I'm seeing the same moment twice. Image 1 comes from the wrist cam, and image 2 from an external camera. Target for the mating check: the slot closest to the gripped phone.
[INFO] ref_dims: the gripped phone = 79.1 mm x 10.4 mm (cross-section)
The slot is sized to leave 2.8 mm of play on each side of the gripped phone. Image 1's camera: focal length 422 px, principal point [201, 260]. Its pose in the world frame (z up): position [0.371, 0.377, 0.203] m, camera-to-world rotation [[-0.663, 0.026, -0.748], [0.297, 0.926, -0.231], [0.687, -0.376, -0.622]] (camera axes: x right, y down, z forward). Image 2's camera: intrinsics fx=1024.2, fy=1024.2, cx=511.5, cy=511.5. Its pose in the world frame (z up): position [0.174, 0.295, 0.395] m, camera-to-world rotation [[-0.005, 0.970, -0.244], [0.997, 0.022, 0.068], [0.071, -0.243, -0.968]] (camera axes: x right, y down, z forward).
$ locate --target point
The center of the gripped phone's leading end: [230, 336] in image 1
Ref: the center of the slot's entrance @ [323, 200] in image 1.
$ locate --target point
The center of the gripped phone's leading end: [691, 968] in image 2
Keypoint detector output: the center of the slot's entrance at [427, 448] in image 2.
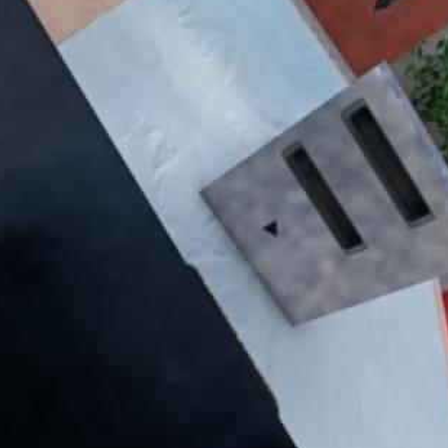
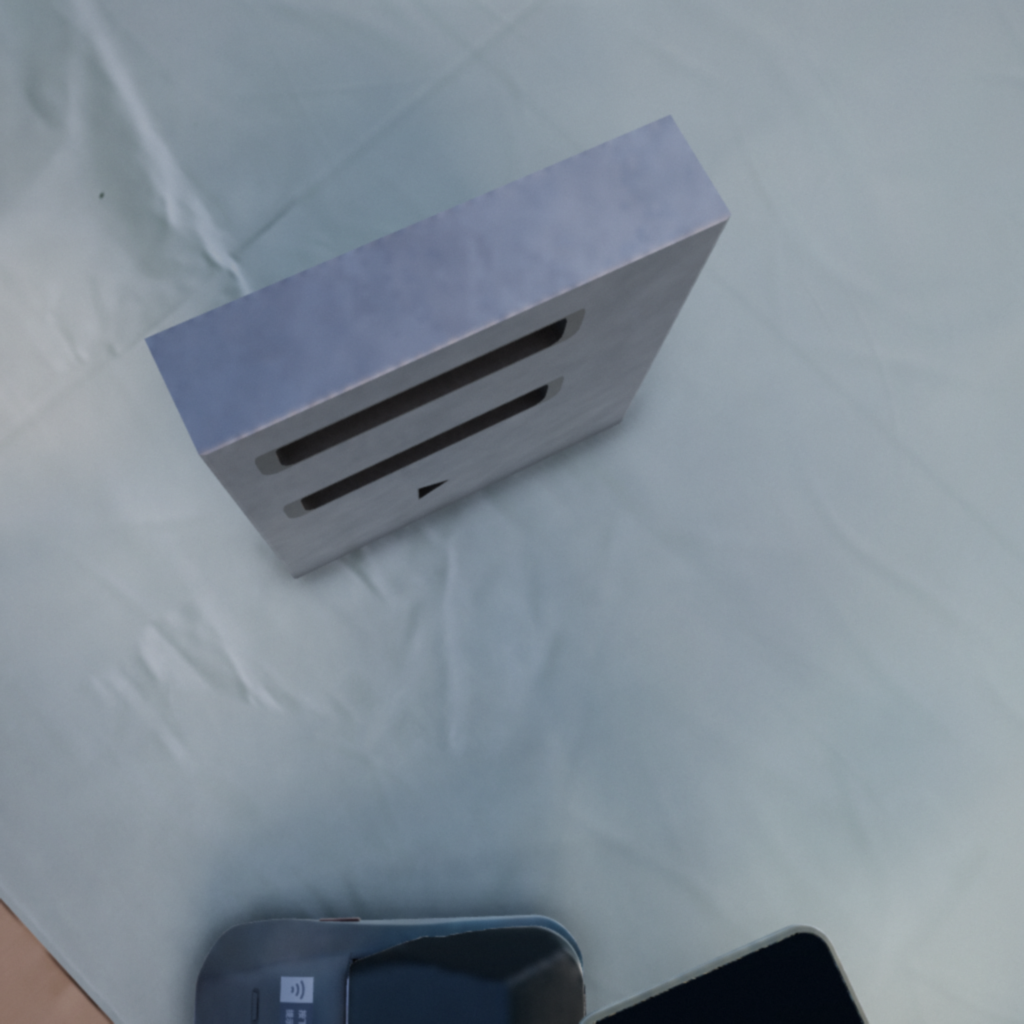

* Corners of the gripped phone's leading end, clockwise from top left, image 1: [178, 271], [195, 261], [281, 402], [262, 408]
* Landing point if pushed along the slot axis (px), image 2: [423, 450]
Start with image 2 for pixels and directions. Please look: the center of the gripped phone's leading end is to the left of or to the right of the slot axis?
Left
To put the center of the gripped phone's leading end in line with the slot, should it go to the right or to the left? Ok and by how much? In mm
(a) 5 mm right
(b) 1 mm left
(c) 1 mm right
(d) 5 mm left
c
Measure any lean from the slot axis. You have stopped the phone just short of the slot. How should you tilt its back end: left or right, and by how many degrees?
Right, 5°
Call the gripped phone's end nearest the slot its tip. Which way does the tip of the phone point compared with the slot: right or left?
Right
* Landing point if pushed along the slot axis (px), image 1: [321, 199]
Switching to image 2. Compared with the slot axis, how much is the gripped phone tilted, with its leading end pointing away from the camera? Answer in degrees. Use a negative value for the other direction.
10
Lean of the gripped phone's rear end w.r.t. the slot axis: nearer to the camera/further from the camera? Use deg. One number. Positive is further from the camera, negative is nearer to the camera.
-10
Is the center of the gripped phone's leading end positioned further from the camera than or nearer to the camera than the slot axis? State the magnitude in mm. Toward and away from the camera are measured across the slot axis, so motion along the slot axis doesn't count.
1 mm further
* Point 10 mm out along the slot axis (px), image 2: [441, 475]
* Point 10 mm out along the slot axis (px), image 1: [320, 205]
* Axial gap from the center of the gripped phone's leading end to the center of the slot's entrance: 171 mm
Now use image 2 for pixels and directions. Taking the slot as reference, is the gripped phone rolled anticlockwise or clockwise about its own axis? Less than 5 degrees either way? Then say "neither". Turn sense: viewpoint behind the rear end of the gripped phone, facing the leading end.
neither
